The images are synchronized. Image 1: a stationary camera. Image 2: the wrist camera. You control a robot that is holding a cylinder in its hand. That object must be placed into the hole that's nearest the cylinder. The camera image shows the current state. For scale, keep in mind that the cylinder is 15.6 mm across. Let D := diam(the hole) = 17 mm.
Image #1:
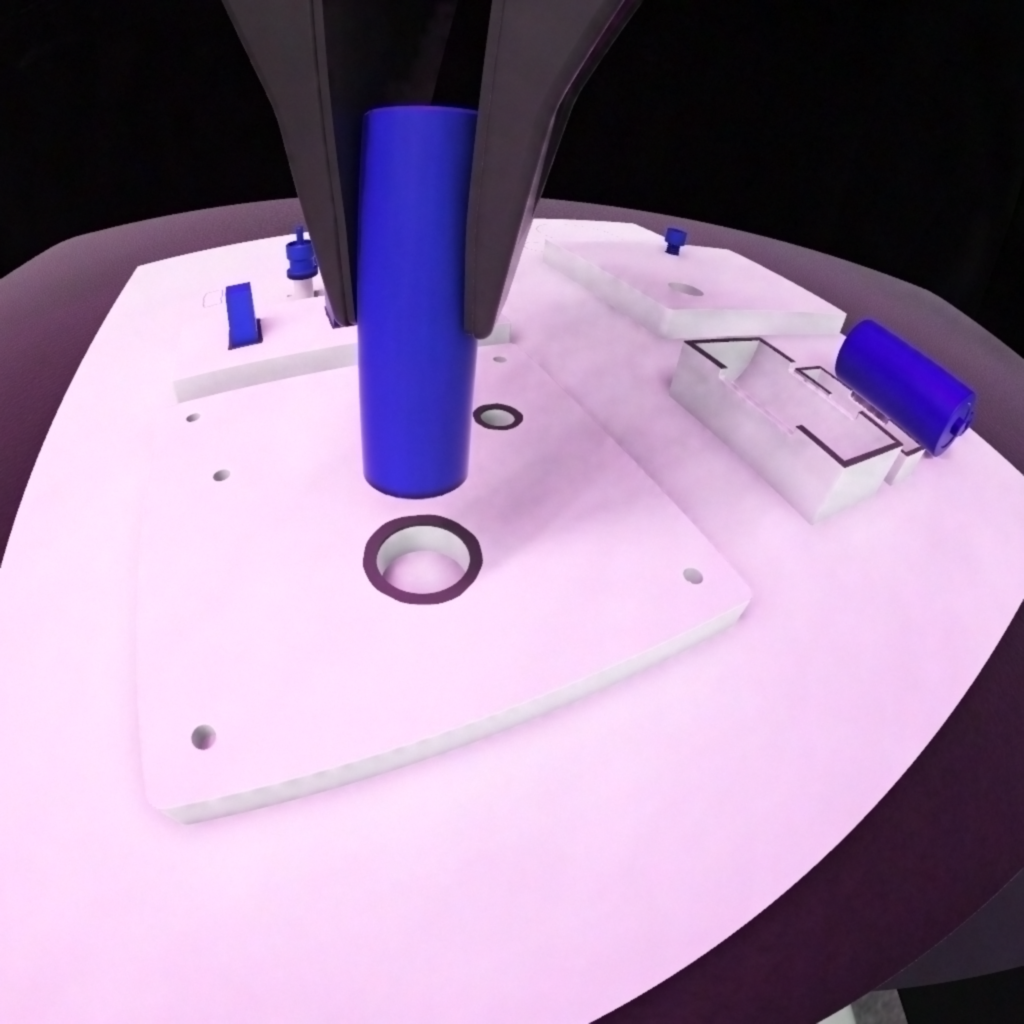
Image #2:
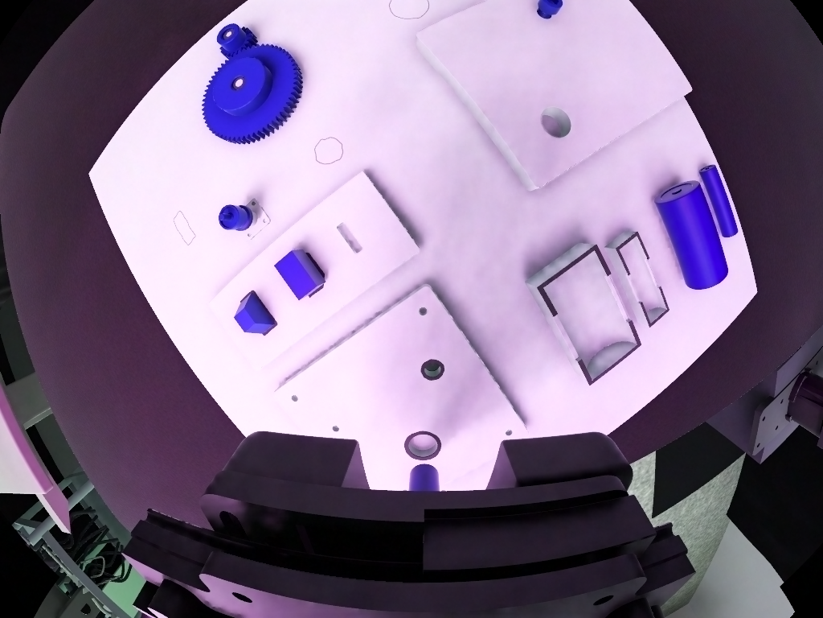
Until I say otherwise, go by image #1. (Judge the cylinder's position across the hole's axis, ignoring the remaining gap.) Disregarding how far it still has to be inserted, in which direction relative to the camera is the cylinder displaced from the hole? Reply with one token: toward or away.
toward
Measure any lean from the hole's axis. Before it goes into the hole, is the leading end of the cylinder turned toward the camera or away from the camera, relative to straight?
toward
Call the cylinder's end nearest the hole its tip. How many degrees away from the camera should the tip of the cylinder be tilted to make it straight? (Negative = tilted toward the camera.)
7°
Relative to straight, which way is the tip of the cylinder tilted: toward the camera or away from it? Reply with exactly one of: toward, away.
toward
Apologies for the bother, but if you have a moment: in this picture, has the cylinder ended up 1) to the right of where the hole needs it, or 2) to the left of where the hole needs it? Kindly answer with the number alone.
2
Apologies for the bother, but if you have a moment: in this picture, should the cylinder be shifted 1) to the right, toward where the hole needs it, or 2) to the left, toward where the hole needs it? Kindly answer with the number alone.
1
